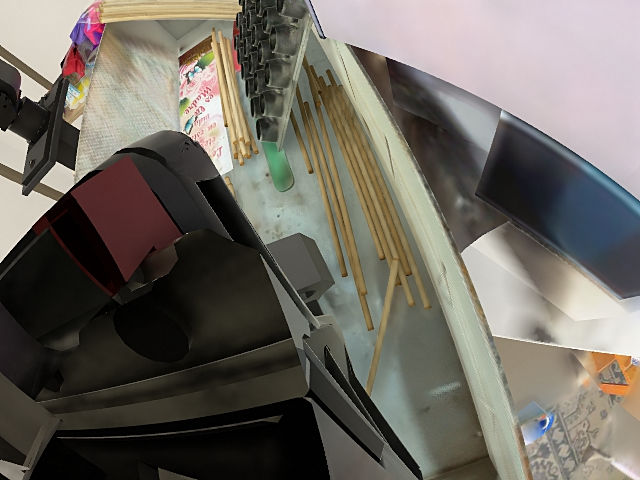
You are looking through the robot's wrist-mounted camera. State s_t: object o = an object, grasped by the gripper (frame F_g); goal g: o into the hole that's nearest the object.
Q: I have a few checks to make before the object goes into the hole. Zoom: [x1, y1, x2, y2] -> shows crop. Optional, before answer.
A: [230, 250, 330, 350]
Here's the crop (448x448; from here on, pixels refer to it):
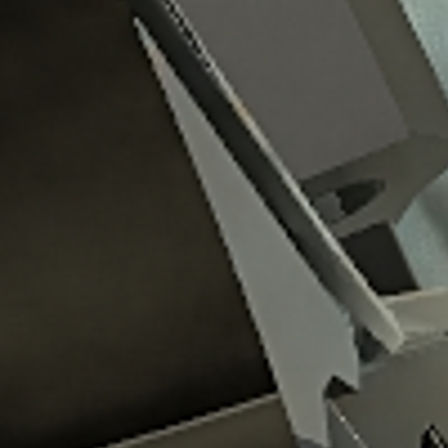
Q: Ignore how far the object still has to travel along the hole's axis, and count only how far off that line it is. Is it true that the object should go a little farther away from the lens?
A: Yes
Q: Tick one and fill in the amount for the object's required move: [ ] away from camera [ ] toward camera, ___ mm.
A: Away from camera, 8.9 mm
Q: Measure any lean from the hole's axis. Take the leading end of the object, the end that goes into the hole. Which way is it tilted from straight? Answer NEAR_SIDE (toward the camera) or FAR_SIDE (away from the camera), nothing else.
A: NEAR_SIDE
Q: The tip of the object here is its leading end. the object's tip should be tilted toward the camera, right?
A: no
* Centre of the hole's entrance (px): [323, 211]
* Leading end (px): [339, 243]
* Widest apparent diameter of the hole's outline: 122 px
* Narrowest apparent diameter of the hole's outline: 29 px
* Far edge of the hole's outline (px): [329, 224]
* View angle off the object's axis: 86°
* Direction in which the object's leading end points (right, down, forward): [-0.42, -0.88, 0.23]
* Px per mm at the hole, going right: 9.9
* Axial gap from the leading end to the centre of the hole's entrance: 5.6 mm
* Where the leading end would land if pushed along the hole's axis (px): [315, 190]
